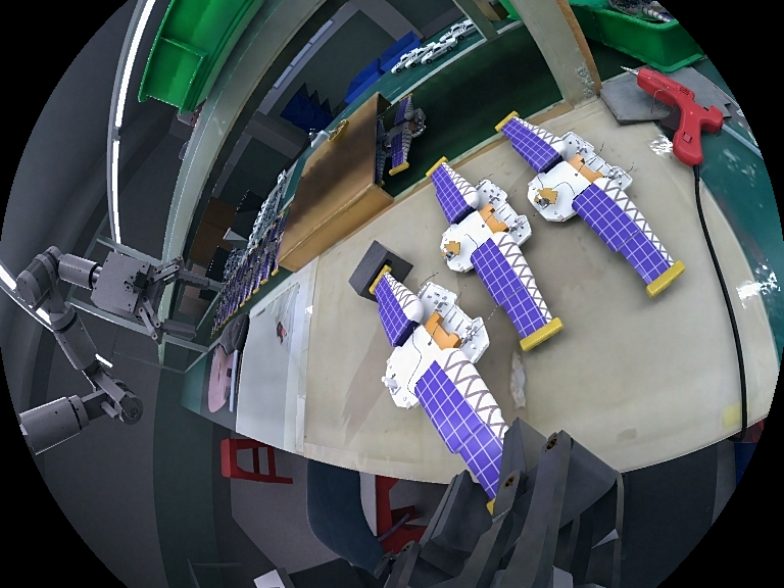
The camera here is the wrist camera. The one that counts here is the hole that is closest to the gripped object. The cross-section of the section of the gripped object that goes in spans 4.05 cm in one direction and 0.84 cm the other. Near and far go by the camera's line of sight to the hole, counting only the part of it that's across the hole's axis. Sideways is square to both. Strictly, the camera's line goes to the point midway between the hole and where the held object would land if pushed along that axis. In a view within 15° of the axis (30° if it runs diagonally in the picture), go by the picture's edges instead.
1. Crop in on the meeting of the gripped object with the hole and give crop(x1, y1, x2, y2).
crop(330, 210, 460, 340)
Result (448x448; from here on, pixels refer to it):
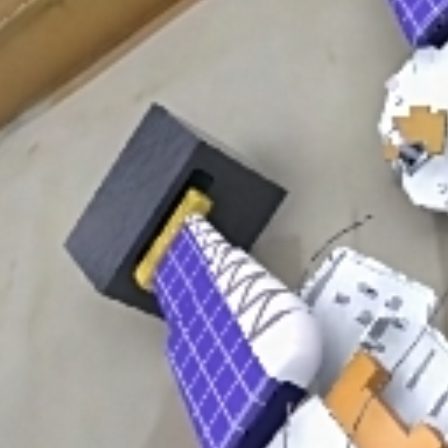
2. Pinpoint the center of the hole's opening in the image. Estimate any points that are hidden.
(174, 220)
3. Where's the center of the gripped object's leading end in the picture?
(169, 235)
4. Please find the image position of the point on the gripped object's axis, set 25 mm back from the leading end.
(186, 261)
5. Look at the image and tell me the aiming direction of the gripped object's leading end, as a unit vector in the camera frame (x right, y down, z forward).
[-0.29, -0.43, 0.86]
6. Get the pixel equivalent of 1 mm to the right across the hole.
2.6
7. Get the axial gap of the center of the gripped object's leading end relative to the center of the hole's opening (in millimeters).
2 mm
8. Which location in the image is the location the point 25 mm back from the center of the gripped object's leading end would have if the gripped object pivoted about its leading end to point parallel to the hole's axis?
(199, 266)
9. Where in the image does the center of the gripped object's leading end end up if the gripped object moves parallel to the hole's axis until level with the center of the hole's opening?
(167, 233)
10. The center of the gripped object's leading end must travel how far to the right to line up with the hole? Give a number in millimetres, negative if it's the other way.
5
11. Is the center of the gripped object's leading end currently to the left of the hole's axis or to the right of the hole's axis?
Left
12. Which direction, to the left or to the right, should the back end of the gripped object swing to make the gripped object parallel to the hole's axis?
Right
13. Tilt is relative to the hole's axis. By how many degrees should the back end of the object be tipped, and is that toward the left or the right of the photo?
5°, toward the right.
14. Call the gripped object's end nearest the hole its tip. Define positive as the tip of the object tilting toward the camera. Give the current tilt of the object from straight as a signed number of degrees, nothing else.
-13
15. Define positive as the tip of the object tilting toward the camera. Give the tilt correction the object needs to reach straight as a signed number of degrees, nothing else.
13
